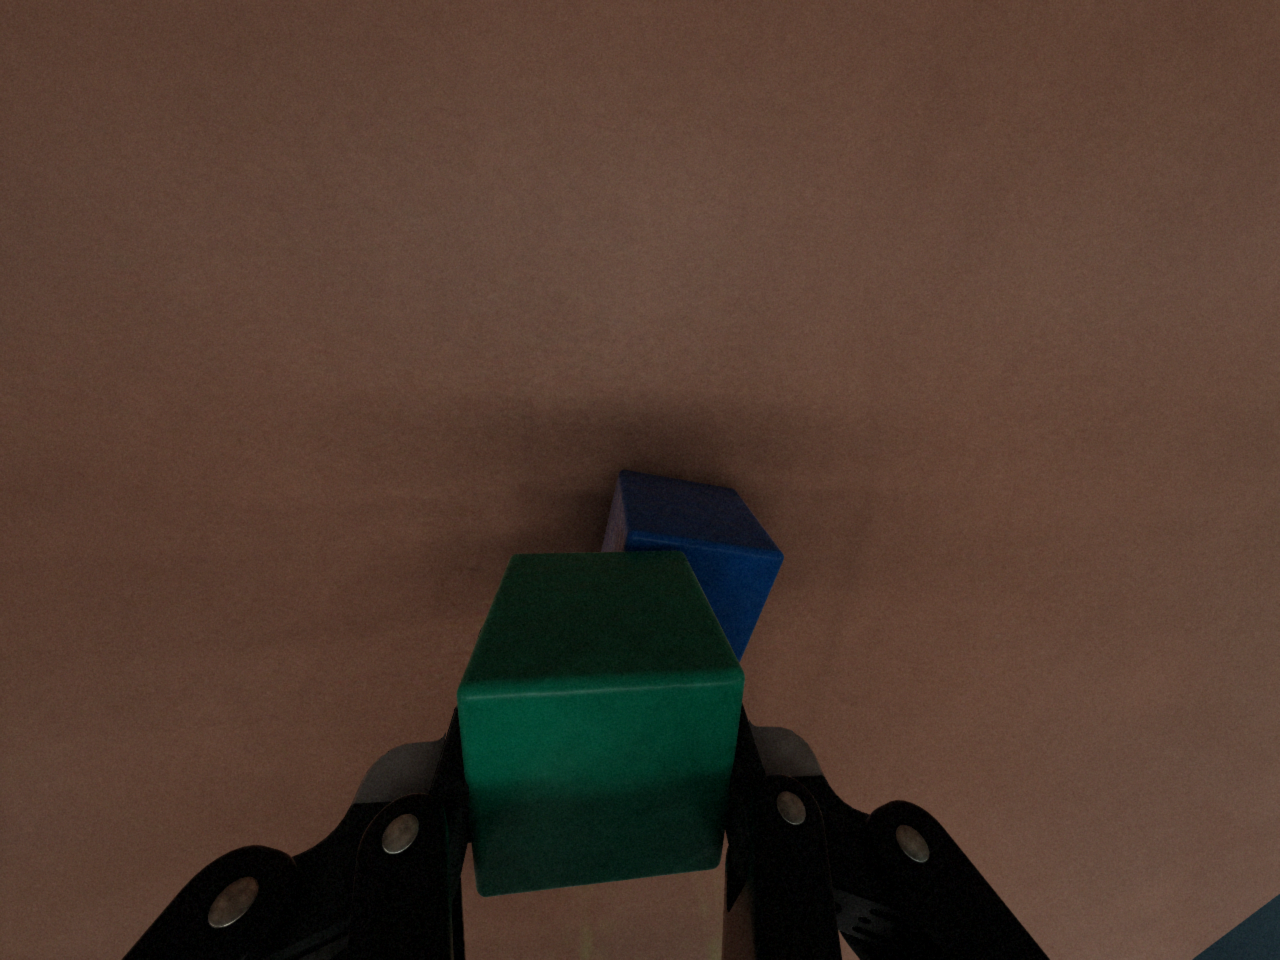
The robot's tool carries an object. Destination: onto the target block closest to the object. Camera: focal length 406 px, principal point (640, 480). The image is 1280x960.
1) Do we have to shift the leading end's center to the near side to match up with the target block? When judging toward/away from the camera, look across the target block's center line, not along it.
No
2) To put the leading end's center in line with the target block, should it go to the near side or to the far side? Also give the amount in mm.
4.2 mm to the far side
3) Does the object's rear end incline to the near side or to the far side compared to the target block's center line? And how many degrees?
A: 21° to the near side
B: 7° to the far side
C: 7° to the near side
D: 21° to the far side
C
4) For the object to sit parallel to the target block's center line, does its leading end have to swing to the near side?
Yes
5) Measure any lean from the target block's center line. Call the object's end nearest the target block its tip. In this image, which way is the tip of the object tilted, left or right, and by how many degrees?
Left, 2 degrees
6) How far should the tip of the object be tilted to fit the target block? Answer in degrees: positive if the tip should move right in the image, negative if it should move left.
+2°
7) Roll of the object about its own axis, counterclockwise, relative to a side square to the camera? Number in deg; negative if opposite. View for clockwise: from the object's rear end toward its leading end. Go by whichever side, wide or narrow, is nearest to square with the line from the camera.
-3
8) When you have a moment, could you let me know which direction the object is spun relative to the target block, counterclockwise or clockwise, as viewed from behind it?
Counterclockwise
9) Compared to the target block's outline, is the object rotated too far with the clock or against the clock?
against
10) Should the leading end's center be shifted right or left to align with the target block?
Right
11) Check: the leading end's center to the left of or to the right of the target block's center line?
Left
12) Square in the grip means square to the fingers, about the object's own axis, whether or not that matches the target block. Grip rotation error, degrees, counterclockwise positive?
+3°
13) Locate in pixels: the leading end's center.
(598, 624)
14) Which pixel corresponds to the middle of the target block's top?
(689, 609)
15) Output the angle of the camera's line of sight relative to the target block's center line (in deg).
43
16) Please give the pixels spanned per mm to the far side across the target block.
2.4
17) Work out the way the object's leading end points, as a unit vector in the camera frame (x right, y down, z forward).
[-0.12, -0.28, 0.95]
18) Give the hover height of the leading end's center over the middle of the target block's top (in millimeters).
4.2
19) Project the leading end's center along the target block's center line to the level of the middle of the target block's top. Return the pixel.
(598, 614)
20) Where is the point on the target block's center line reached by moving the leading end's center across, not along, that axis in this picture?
(692, 618)
